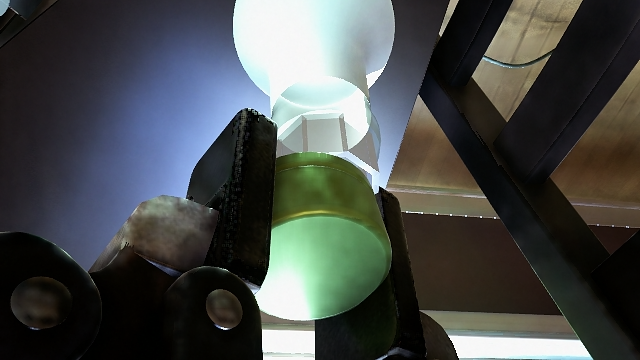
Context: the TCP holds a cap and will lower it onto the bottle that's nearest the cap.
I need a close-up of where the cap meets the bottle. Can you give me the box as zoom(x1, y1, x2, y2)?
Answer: zoom(150, 60, 450, 360)
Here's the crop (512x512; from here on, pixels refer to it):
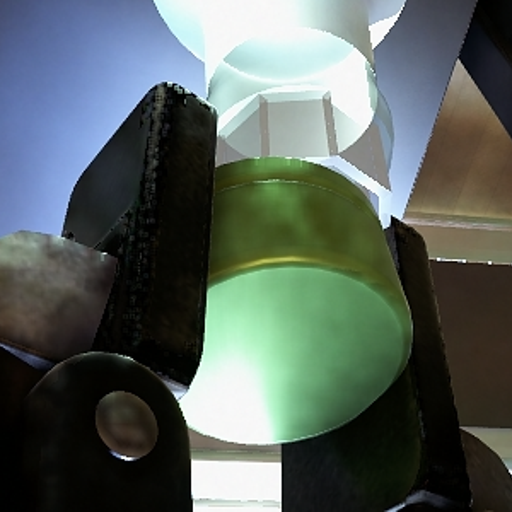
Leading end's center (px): (264, 257)
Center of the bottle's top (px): (302, 224)
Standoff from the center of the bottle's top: 6 mm
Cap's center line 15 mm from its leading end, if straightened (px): (267, 367)
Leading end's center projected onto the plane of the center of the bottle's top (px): (262, 222)
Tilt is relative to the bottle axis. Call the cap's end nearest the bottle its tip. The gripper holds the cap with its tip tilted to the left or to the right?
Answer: The tip is tilted to the left.
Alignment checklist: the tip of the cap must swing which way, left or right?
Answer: right
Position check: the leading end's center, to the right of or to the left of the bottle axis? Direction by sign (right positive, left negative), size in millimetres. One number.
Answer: -5
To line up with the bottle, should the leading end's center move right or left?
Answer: Right
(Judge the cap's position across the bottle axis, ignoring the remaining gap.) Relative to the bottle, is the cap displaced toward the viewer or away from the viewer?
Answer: Toward the viewer
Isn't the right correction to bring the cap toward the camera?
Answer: No
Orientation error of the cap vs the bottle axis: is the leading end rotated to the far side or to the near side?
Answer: Far side
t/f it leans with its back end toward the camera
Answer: true
